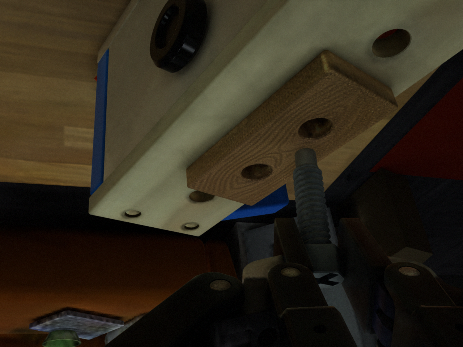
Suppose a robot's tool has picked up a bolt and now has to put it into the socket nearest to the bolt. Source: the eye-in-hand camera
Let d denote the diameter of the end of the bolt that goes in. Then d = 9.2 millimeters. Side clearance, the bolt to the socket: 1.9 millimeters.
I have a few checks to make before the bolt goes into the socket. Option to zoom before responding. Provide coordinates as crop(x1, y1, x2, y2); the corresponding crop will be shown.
crop(230, 90, 360, 220)
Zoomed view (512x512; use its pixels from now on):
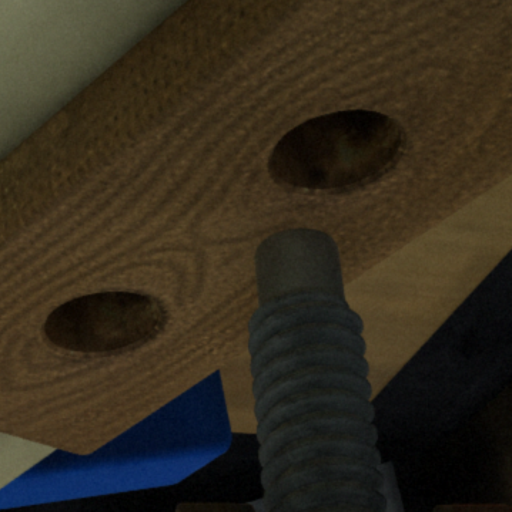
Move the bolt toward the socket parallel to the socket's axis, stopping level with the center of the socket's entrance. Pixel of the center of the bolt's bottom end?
x=281, y=186
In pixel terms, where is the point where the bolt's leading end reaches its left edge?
x=253, y=255
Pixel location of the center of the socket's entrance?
x=337, y=153
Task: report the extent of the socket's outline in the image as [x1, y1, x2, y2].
[272, 112, 402, 192]
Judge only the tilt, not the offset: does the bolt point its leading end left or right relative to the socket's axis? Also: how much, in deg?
5 deg right
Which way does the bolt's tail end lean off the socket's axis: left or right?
left
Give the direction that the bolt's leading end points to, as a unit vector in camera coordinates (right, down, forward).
[-0.01, -0.85, 0.53]
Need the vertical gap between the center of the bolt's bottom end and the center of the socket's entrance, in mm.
7.8
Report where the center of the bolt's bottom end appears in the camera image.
x=295, y=249
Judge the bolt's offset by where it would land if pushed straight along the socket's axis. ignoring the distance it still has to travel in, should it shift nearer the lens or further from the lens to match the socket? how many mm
nearer the lens, 3.3 mm
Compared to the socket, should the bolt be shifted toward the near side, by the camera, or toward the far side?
Toward the near side, 3.3 mm.
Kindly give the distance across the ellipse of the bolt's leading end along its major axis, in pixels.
85
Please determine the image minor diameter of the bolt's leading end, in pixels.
46
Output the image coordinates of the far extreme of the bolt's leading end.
x=301, y=271
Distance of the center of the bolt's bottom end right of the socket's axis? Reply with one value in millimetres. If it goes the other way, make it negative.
-6.2
